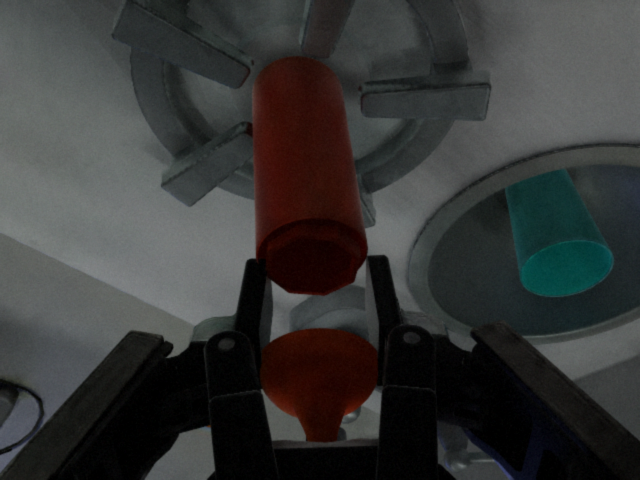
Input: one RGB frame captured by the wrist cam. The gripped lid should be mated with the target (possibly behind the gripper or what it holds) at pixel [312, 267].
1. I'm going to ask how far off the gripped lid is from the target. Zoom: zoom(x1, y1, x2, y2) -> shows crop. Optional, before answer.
zoom(160, 160, 480, 480)
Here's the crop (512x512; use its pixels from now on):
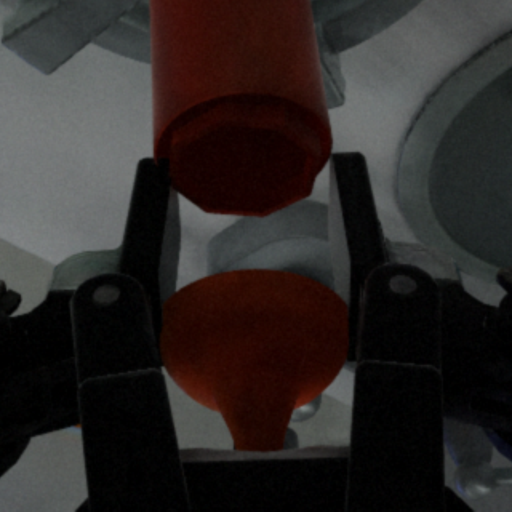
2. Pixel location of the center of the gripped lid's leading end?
[253, 327]
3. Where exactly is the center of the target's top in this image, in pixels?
[243, 171]
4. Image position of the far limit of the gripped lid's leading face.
[253, 382]
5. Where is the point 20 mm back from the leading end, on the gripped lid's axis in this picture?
[253, 429]
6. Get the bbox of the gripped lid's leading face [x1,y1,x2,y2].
[155, 266, 353, 381]
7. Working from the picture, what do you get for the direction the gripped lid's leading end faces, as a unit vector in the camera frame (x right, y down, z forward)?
[0.00, -0.69, 0.72]
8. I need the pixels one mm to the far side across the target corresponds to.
3.4
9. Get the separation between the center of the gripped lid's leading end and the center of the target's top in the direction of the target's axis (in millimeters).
26.9 mm
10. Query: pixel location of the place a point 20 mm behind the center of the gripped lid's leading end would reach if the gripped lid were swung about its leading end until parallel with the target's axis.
[254, 434]
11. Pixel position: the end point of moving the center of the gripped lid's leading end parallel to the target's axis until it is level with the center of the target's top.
[252, 207]
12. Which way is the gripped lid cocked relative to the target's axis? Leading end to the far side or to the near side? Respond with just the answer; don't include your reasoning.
Far side
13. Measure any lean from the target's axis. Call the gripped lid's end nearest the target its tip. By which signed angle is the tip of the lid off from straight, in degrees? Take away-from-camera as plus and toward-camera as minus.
+4°
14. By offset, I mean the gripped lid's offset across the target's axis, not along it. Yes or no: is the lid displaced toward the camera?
No
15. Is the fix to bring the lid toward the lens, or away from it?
Toward the lens, 11.1 mm.
